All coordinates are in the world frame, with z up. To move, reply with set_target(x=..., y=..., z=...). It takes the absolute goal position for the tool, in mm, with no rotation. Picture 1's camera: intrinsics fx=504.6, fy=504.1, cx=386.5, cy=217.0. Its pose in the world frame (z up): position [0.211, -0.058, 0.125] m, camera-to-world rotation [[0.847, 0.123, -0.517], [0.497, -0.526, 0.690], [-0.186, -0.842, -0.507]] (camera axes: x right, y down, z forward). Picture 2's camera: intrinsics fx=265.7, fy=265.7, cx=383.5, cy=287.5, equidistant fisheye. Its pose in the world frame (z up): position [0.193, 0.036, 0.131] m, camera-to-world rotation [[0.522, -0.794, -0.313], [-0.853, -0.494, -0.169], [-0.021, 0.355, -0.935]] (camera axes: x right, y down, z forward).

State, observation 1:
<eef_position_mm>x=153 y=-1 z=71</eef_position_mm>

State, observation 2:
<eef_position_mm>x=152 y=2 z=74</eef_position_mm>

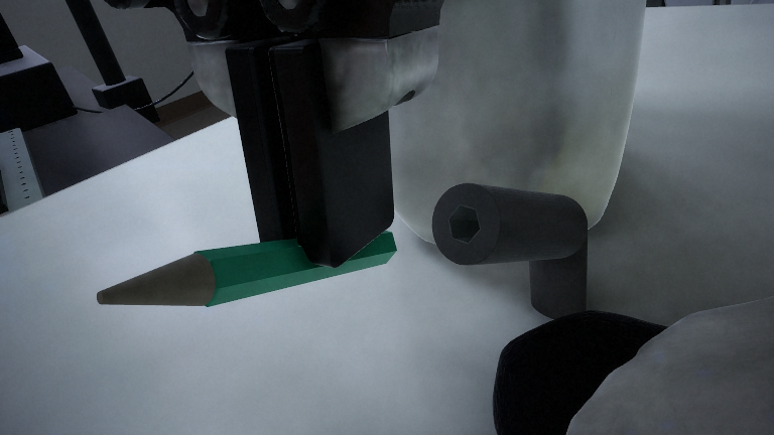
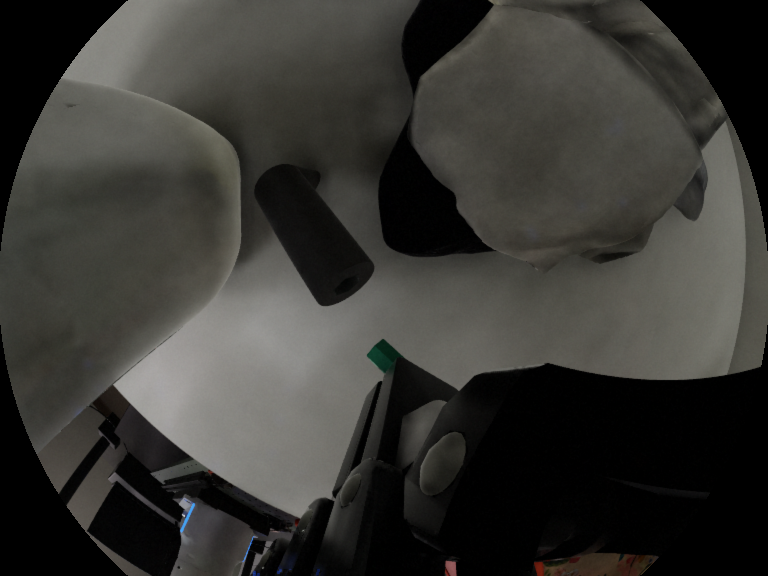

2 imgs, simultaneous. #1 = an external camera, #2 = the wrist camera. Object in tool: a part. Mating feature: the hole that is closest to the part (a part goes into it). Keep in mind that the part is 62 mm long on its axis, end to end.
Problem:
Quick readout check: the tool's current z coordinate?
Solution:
74 mm
